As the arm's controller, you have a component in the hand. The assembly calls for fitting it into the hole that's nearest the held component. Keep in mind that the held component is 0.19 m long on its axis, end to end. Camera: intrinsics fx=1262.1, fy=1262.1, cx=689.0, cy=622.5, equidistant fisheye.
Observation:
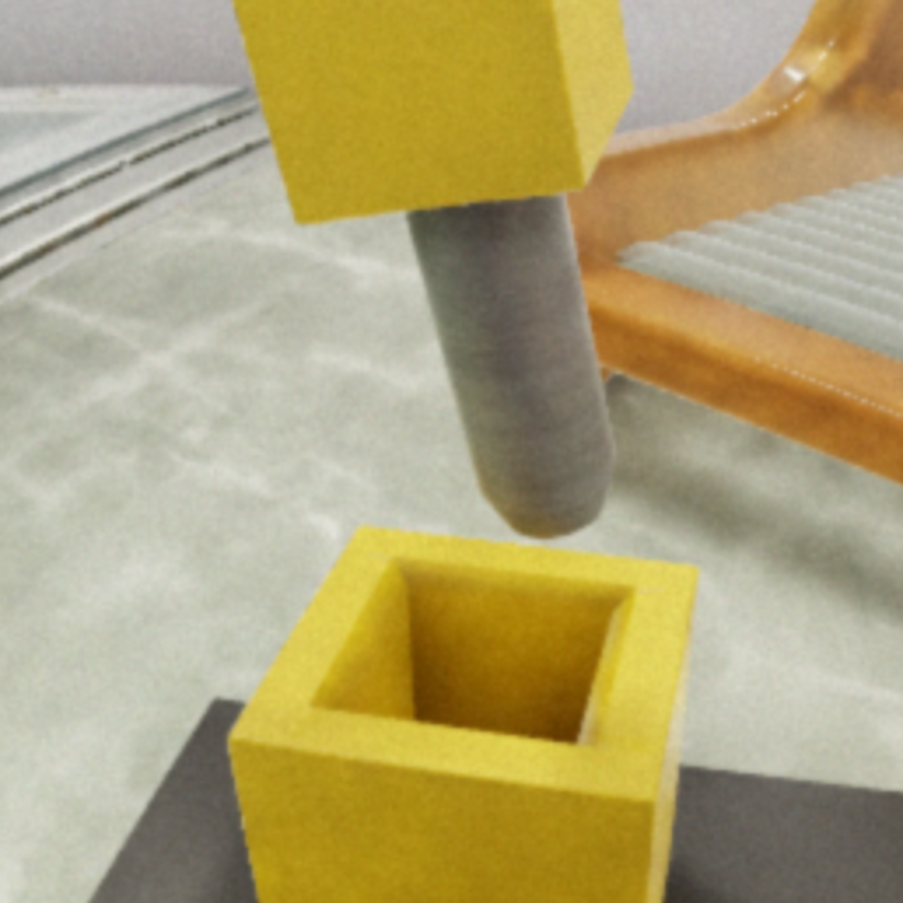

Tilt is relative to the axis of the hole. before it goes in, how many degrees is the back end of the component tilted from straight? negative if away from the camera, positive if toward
+5.6°

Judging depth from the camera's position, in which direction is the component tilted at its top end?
Toward the camera's position

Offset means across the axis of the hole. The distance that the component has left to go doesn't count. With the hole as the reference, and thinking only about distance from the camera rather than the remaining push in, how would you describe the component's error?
Closer to the camera than the target

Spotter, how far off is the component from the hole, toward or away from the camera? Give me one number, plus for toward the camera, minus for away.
+3.8 mm

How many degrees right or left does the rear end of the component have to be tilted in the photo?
12.9° right.

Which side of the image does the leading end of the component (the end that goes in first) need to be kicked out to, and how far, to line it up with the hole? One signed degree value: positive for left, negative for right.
12.9°

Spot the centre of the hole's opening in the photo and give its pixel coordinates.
(483, 642)

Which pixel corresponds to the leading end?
(556, 512)

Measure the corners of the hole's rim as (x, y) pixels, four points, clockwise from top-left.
(397, 560), (629, 589), (589, 740), (319, 702)

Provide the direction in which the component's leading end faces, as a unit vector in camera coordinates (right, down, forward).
[0.13, 0.75, 0.65]

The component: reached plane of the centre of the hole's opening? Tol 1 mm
No

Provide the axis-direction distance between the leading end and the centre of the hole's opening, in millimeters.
11.9 mm

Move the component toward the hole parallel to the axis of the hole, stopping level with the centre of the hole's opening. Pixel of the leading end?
(552, 677)
